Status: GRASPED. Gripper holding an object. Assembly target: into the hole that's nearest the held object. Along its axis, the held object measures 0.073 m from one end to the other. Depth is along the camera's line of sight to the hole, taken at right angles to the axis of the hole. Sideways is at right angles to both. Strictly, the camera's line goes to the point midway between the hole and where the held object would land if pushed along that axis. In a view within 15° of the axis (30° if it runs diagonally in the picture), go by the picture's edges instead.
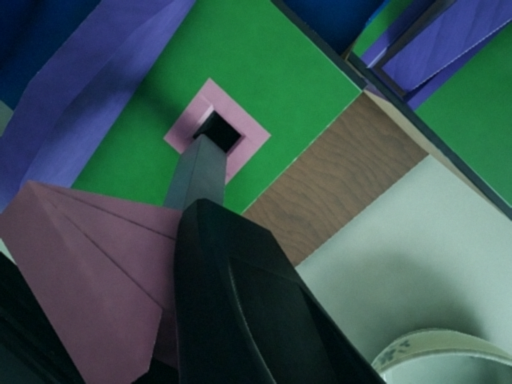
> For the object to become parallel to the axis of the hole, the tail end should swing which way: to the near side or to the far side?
Far side
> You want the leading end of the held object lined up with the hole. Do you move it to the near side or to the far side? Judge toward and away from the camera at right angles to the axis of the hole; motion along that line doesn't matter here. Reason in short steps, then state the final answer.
Leading end at [204, 150], hole at [215, 136]
Gap along the axis ≈ 1.7 mm
Pushed straight in, it lands at [206, 149]
Its miss has a component of 13.6 px to the far side
Scale that way ≈ 3.08 px/mm
Offset = 13.6 / 3.08 = 4.4 mm
=> Near side
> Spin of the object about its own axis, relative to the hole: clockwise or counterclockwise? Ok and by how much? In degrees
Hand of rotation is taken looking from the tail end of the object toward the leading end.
5 degrees clockwise
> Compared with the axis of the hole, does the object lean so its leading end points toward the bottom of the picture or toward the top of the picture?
Up
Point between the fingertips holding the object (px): [197, 253]
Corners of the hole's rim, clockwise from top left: [212, 106], [243, 136], [218, 165], [187, 137]
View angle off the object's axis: 25 degrees
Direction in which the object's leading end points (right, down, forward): [-0.04, -0.52, 0.85]
